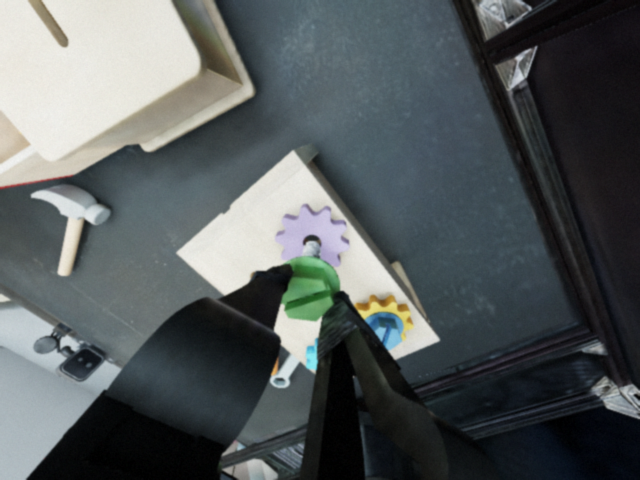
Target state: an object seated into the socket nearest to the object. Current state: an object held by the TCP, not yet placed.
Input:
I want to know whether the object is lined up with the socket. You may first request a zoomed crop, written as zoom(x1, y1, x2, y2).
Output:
zoom(250, 210, 350, 310)
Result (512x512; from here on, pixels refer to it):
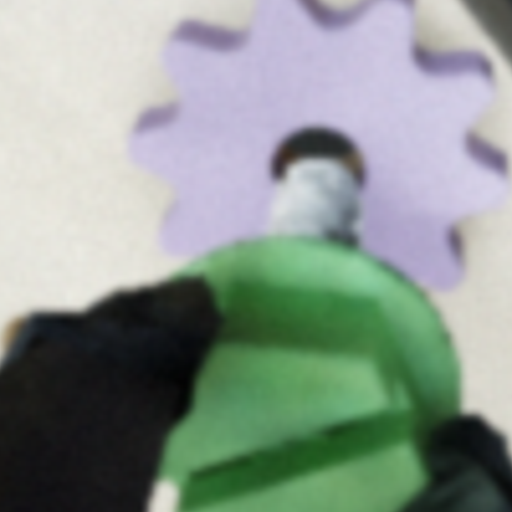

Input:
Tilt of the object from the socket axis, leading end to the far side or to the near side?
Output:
Far side

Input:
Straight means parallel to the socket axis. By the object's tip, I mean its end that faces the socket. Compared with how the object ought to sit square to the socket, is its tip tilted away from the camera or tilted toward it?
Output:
Away from the camera

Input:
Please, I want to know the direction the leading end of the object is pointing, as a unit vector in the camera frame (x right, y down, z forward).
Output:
[0.03, -0.38, 0.93]

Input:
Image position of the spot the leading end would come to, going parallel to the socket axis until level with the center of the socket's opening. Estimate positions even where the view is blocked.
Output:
(319, 186)

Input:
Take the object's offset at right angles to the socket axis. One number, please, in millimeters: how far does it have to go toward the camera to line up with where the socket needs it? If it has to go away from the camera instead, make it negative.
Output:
+2.3 mm

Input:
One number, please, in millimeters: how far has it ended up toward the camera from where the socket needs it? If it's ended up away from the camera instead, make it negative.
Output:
-2.3 mm

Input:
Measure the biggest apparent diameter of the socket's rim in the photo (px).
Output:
95

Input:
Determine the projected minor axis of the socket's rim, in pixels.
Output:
84

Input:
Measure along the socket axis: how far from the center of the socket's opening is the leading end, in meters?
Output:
0.0020 m

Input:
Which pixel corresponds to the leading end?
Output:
(318, 192)

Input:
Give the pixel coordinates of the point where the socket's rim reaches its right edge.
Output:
(365, 179)

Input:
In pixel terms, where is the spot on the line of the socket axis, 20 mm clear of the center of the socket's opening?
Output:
(304, 243)
